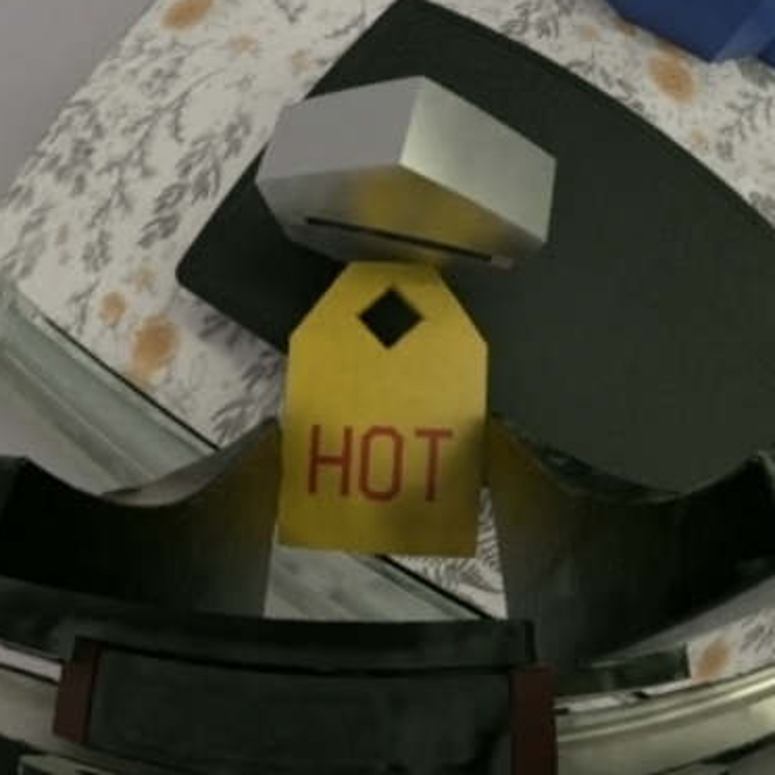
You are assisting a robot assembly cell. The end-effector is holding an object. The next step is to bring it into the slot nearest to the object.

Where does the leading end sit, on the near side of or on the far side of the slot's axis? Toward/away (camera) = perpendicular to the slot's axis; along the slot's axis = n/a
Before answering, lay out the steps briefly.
Leading end at x=391, y=266, slot at x=397, y=237
Gap along the axis ≈ 3.4 mm
Pushed straight in, it lands at x=393, y=256
Its miss has a component of 19.4 px to the far side
Scale that way ≈ 1.02 px/mm
Offset = 19.4 / 1.02 = 19.0 mm
Answer: far side

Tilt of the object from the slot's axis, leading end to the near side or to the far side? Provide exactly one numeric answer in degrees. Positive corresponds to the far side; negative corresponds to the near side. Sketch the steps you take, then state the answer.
If it were straight, the object would be seen about 73° from end-on
It's seen about 68° from end-on
Its rear end leans 73 - 68 = 5° to the near side, so its leading end points to the far side
Answer: 5

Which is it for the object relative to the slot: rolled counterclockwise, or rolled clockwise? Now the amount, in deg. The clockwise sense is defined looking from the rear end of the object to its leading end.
counterclockwise, 2 degrees
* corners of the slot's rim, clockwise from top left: x=302, y=215, x=493, y=255, x=489, y=263, x=305, y=224
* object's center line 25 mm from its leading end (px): x=388, y=339
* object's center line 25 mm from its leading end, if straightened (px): x=374, y=338
